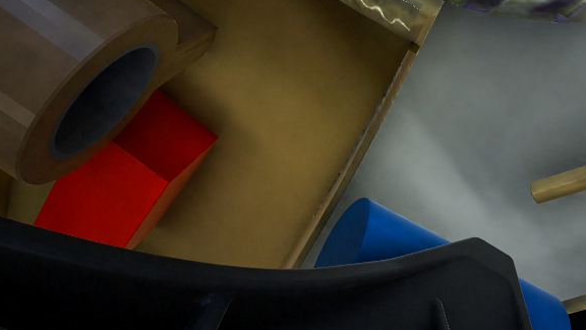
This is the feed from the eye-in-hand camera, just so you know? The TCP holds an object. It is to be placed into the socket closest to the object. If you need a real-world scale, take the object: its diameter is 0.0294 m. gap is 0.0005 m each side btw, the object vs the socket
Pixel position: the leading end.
(335, 254)

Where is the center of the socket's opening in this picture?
(108, 100)

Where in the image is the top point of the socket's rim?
(153, 50)

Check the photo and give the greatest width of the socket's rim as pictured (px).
139 px

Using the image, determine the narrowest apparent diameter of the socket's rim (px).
46 px

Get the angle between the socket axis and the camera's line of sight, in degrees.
72 degrees

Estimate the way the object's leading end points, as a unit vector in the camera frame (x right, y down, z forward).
[-0.83, -0.48, -0.27]

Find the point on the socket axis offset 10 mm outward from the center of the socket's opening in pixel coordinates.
(145, 126)

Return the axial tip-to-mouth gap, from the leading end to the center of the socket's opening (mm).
63.0 mm

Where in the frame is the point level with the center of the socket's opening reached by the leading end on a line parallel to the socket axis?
(102, 92)

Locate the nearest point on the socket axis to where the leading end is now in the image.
(331, 254)

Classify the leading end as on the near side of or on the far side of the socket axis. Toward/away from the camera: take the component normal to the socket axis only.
near side

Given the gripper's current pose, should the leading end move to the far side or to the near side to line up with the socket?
far side

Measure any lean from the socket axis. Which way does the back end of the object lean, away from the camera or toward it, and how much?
Away from the camera, 8 degrees.

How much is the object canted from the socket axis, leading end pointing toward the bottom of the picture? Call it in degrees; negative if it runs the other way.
+8

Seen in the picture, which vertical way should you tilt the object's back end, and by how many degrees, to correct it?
Down, 8°

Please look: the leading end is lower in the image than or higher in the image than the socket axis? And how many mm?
higher, 0.6 mm
